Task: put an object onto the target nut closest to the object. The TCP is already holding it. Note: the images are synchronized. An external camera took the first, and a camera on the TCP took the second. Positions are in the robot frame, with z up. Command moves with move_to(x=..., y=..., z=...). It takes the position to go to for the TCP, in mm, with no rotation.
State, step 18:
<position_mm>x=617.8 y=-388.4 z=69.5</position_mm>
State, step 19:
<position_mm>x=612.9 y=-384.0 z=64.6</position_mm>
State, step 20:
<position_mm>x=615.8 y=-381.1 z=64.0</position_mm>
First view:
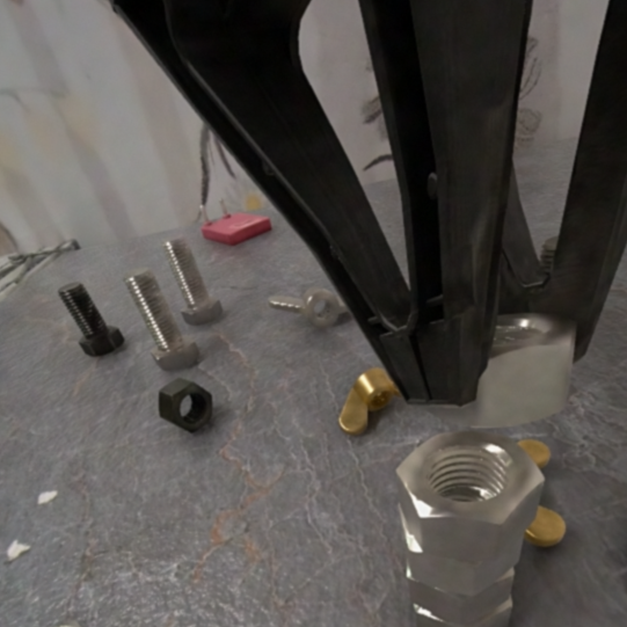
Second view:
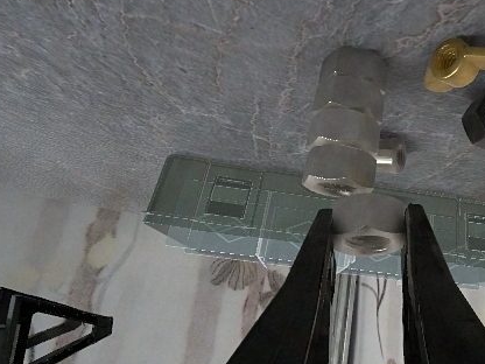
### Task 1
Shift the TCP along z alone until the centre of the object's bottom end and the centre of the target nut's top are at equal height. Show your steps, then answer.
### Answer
Now at x=615.8 y=-381.1 z=64.0
Move by x=0.0 y=0.0 z=-6.1
x: 615.8 + 0.0 = 615.8
y: -381.1 + 0.0 = -381.1
z: 64.0 - 6.1 = 57.9
Answer: move_to(x=615.8, y=-381.1, z=57.9)
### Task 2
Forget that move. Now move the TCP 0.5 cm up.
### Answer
move_to(x=615.8, y=-381.1, z=69.0)
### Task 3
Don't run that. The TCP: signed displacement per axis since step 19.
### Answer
x=2.9 y=2.9 z=-0.6
